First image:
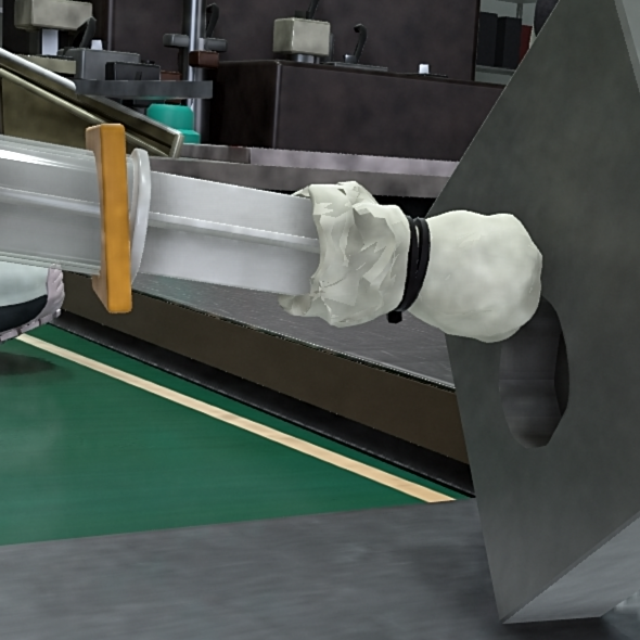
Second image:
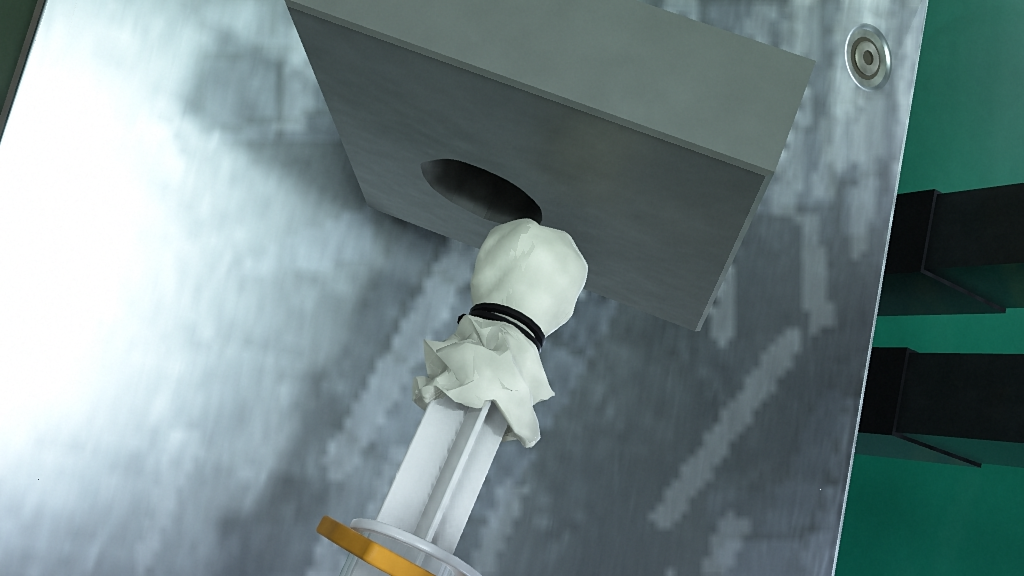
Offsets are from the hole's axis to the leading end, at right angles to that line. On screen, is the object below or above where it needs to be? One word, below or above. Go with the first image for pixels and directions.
above
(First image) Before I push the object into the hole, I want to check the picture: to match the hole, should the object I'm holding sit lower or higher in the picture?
lower
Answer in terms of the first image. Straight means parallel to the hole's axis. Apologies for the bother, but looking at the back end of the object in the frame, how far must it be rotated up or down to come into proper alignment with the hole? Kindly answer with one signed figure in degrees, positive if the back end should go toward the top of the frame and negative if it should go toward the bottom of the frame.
-7°
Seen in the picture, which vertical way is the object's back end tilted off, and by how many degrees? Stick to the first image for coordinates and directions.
Up, 7°
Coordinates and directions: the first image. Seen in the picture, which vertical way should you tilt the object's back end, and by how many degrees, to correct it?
Down, 7°
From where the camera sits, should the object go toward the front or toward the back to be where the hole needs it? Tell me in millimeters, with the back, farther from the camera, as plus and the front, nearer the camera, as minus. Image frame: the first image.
+10.3 mm
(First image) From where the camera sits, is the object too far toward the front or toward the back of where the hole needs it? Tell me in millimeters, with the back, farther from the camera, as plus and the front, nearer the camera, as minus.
-10.3 mm
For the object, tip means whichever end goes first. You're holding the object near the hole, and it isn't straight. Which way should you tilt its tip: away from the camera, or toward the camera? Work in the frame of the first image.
away
